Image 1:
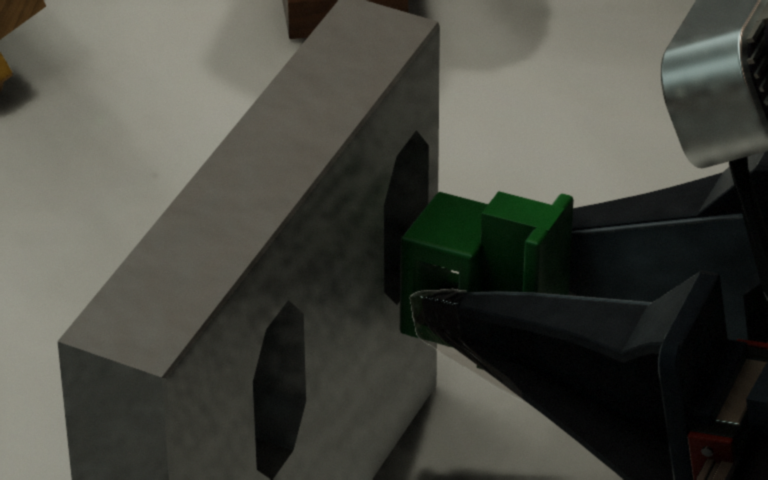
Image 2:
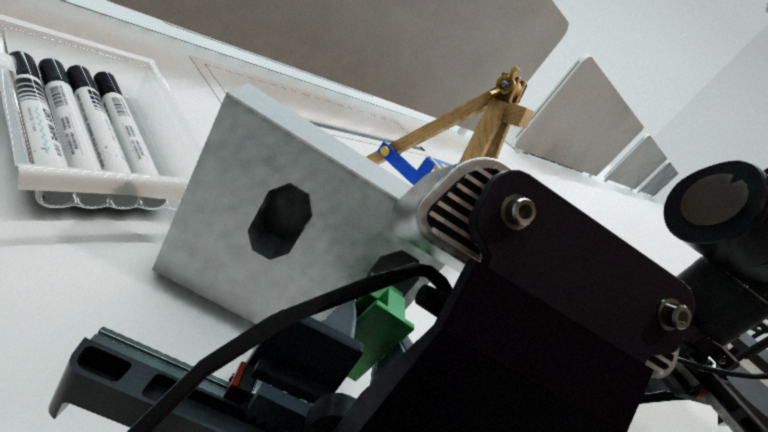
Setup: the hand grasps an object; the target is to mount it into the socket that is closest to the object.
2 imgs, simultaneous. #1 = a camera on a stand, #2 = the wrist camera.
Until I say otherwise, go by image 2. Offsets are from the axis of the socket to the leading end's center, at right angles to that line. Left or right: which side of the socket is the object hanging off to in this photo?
left

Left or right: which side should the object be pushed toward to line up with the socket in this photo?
right

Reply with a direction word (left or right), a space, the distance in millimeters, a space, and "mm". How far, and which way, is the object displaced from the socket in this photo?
left 6.6 mm

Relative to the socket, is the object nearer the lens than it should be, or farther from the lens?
Farther

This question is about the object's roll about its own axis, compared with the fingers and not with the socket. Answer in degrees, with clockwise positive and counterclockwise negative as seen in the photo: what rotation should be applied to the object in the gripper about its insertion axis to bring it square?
-7°

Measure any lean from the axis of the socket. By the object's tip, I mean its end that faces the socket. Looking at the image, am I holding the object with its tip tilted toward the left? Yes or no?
Yes

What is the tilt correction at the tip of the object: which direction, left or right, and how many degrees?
Right, 2°

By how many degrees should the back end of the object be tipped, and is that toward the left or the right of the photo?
2°, toward the left.
